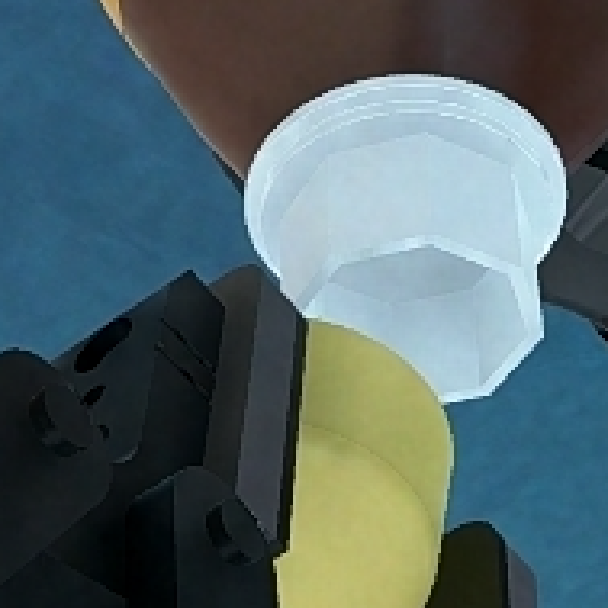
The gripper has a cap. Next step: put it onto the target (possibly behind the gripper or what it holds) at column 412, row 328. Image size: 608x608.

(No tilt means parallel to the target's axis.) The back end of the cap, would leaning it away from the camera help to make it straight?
Yes
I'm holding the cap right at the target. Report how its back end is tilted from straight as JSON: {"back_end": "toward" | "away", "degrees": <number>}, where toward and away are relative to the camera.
{"back_end": "toward", "degrees": 12}
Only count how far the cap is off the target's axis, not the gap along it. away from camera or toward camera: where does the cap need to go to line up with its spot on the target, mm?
toward camera, 9.2 mm
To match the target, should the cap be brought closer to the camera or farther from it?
Closer
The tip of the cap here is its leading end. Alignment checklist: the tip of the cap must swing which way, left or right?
left
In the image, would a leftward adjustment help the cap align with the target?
No
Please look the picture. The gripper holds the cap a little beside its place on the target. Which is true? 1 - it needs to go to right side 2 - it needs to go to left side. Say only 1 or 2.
1
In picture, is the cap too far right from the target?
No
